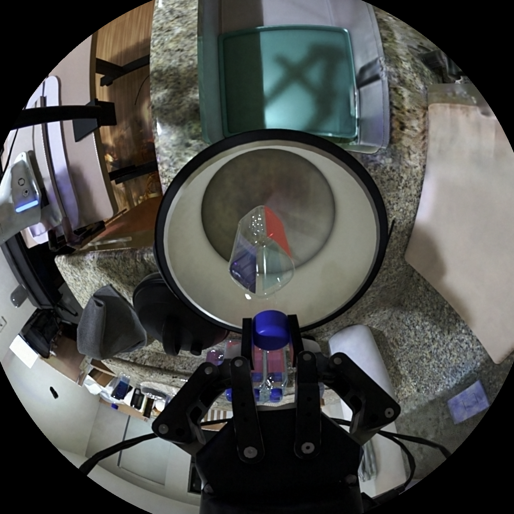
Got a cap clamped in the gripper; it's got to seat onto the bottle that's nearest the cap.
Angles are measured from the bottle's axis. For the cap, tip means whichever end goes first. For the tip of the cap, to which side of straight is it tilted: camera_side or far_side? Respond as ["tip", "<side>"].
["tip", "far_side"]

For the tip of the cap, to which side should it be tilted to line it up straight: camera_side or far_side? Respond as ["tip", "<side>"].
["tip", "camera_side"]

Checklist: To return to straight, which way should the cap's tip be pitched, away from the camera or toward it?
The tip should be pitched 5.6° toward the camera.

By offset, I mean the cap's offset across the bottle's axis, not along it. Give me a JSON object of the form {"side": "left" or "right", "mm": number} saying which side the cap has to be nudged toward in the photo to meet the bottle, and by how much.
{"side": "left", "mm": 6}

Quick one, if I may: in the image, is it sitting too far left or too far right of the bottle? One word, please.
right

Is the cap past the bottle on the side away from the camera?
Yes

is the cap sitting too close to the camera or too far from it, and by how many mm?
too far from the camera, 7 mm

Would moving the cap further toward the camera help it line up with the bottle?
Yes
